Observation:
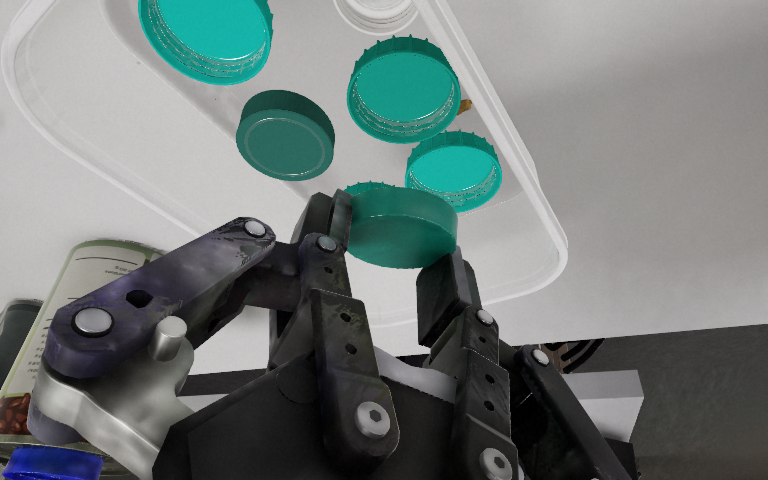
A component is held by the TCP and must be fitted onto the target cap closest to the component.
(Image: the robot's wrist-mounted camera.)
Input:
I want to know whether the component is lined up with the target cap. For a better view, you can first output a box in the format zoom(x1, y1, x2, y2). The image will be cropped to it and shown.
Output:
zoom(230, 0, 530, 300)
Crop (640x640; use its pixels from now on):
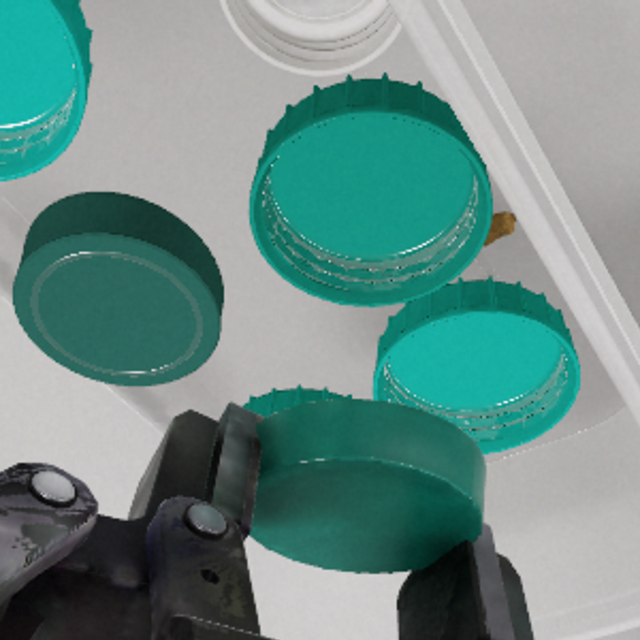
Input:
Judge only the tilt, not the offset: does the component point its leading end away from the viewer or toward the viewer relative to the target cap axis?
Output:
toward
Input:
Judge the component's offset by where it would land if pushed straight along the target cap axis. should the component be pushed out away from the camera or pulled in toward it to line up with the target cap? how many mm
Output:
pulled in toward the camera, 24 mm
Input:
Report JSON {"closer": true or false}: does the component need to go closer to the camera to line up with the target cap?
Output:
{"closer": true}
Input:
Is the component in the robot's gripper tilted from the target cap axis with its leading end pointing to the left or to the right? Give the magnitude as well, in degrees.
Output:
3 deg right
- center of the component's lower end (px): (361, 467)
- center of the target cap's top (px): (370, 219)
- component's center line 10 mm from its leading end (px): (357, 520)
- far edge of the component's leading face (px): (361, 524)
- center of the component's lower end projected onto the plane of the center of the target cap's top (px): (365, 322)
